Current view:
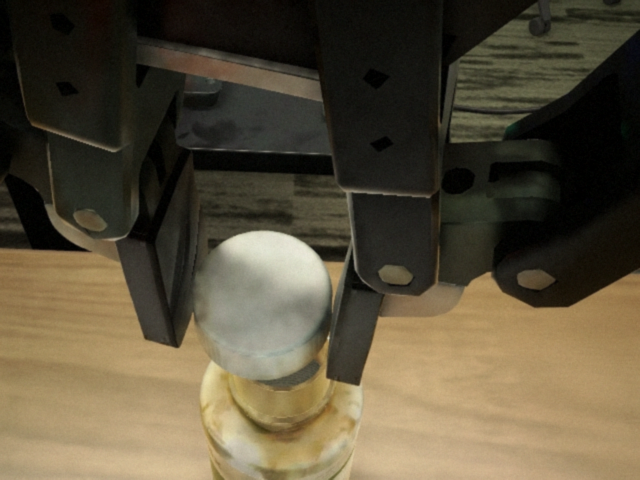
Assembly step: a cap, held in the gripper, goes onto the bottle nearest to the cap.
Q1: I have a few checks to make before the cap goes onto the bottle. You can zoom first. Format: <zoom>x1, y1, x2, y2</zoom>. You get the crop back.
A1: <zoom>90, 170, 400, 480</zoom>
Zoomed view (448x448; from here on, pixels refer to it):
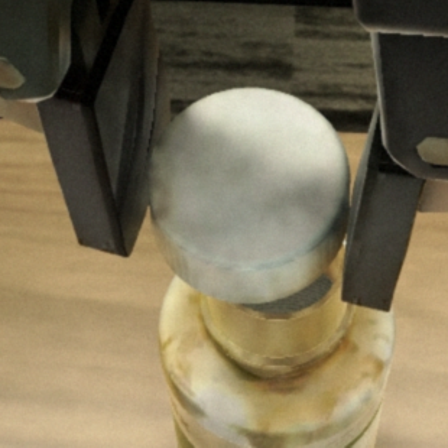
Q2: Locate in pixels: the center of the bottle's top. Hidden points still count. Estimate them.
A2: (278, 257)
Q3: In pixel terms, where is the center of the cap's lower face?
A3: (250, 209)
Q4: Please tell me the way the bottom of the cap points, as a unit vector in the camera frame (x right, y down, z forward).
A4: [-0.06, 0.50, 0.87]
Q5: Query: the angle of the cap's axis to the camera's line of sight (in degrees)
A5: 24
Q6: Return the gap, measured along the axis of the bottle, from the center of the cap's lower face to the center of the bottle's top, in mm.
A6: 22
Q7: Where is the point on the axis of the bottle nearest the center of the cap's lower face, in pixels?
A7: (278, 174)
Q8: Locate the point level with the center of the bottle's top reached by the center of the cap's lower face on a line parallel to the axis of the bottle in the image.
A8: (253, 291)
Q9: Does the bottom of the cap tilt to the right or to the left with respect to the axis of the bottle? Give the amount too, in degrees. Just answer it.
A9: 0°
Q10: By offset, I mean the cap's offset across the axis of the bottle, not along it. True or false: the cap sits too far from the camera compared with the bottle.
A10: False
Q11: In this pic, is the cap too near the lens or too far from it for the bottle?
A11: Too near
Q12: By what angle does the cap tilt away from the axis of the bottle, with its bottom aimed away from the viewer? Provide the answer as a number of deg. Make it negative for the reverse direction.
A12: 11
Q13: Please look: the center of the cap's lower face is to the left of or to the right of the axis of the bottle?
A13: Left
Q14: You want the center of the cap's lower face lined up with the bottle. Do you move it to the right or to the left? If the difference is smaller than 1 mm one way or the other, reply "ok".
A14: Right
